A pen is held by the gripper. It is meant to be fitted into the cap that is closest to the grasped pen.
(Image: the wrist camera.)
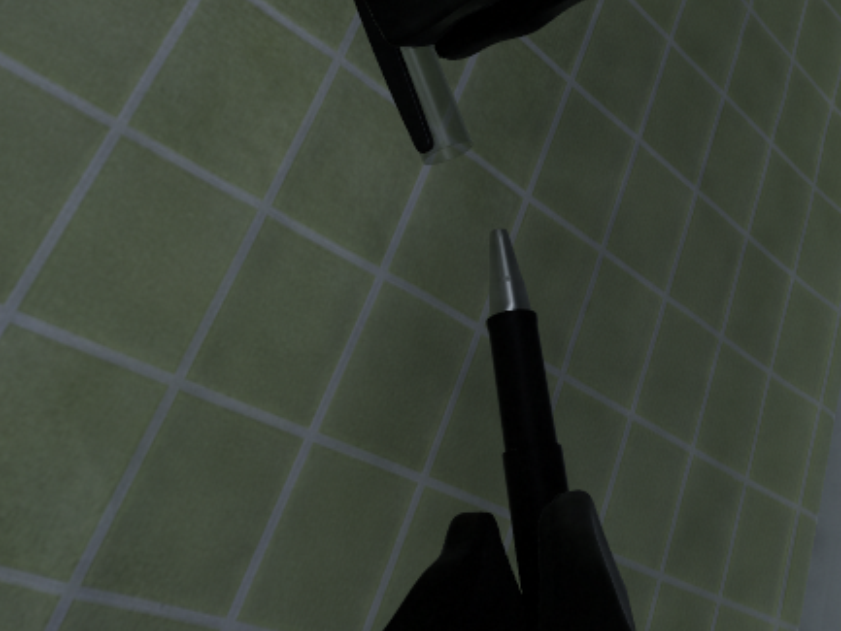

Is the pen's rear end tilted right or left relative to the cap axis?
Left
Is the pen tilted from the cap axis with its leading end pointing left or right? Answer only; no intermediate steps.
Right
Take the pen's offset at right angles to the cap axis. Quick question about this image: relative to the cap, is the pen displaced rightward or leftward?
It's displaced rightward.
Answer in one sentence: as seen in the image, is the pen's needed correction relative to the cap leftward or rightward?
Its needed correction is leftward.
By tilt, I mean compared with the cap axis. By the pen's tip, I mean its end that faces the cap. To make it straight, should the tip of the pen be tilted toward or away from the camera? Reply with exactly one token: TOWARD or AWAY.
TOWARD
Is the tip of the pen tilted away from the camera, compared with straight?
Yes
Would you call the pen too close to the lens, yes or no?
Yes
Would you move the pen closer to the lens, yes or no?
No
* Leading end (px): [498, 231]
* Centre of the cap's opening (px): [448, 153]
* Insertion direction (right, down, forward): [-0.37, -0.91, 0.16]
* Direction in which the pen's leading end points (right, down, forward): [-0.15, -0.91, 0.39]
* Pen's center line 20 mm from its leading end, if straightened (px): [542, 340]
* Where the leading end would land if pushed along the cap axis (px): [462, 141]
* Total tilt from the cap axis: 18.7 degrees
